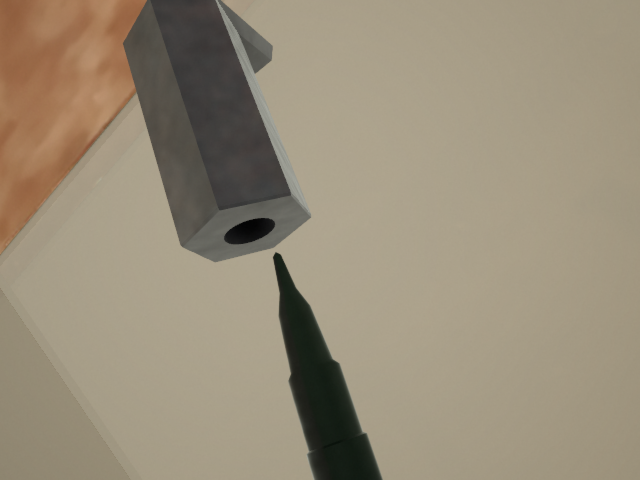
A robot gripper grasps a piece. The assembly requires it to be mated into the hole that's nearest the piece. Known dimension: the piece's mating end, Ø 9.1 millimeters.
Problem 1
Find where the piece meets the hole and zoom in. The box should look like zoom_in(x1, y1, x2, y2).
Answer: zoom_in(140, 160, 460, 480)
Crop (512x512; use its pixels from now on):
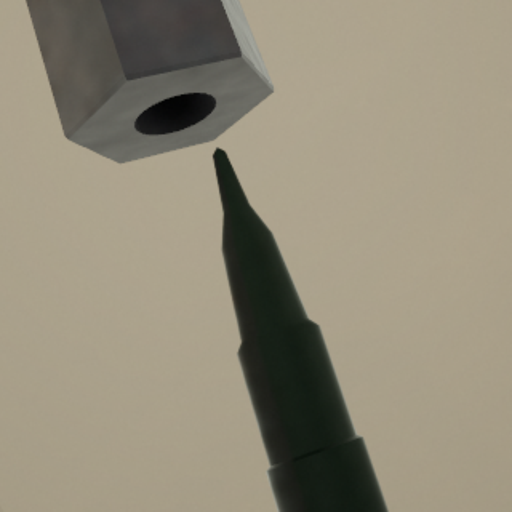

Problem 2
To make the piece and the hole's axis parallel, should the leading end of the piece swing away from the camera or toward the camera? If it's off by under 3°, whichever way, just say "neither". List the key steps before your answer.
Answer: If it were straight, the piece would be seen about 69° from end-on
It's seen about 68° from end-on
Its back end leans 69 - 68 = 1° toward the camera, so its leading end points away from the camera
=> neither

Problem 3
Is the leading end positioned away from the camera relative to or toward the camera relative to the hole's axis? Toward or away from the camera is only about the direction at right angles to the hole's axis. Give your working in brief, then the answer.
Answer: Leading end at [216, 146], hole at [175, 114]
Gap along the axis ≈ 6.6 mm
Pushed straight in, it lands at [199, 97]
Its miss has a component of 8.4 px toward the camera
Scale that way ≈ 3.41 px/mm
Offset = 8.4 / 3.41 = 2.5 mm
=> toward

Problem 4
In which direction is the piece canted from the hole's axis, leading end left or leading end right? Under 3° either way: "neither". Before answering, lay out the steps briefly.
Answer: Leading end at [216, 146]
30 mm back along its center line: [300, 408]
If it were straight, that would be at [309, 404]
The difference has a component of 10.6 px left
At about 9.88 px/mm, that's 10.6 / 9.88 = 1.1 mm
Its back end leans asin(1.1 / 30) = 2° that way, so its leading end points right
=> neither

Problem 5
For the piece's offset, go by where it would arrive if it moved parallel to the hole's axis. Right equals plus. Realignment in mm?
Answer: -3.3 mm

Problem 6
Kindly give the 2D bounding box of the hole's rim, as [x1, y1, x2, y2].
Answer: [134, 92, 216, 135]

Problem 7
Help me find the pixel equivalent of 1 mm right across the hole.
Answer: 8.3

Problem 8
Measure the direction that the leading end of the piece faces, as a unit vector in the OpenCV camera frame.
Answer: [-0.32, -0.87, 0.37]

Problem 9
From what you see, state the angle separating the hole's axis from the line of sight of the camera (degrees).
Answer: 66°

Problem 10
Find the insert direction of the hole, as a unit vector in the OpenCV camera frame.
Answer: [-0.35, -0.87, 0.34]

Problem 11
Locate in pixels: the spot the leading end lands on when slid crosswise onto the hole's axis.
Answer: [192, 162]
